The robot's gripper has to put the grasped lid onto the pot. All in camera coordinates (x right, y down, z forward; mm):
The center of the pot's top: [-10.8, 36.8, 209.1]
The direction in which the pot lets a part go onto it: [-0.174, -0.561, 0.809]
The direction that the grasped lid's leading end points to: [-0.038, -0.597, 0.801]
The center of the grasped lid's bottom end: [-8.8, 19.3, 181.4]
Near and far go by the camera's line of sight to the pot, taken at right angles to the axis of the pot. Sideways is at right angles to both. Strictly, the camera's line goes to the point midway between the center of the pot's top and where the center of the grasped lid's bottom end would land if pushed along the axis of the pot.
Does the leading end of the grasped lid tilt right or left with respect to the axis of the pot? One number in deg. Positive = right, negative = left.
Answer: 8
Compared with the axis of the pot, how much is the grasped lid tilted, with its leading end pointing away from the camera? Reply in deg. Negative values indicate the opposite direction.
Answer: -1
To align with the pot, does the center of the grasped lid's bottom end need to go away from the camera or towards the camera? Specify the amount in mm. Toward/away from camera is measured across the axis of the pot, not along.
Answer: away, 29.9 mm
